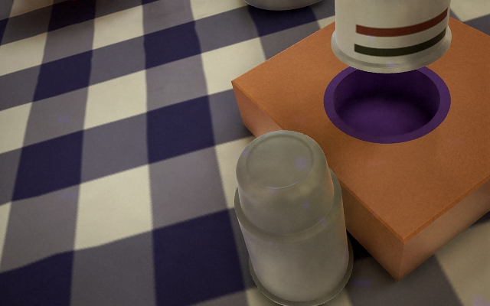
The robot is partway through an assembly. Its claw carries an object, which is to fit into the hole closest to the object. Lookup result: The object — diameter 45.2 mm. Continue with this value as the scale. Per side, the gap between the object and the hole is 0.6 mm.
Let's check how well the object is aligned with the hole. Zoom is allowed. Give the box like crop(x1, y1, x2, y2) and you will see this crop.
crop(240, 0, 490, 250)
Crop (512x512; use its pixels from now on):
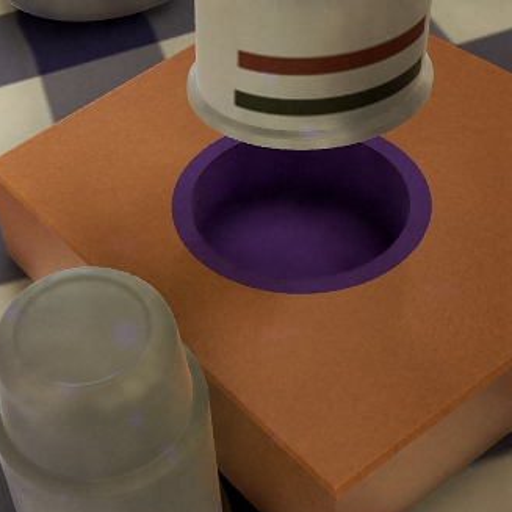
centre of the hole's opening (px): (296, 199)
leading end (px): (305, 86)
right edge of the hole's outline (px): (410, 201)
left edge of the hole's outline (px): (190, 196)
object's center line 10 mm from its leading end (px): (307, 39)
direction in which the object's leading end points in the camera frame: [0.18, 0.71, 0.69]
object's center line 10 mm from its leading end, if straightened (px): (307, 43)
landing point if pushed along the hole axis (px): (297, 201)
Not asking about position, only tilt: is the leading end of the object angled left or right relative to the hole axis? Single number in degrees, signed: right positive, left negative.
+1
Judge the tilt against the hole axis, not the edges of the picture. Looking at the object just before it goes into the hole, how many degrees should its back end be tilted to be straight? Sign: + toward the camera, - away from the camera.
+6°
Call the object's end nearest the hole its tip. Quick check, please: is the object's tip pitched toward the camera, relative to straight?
Yes
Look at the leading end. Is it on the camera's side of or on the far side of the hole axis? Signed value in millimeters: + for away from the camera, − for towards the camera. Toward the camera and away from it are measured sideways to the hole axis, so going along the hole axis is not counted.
-0.6
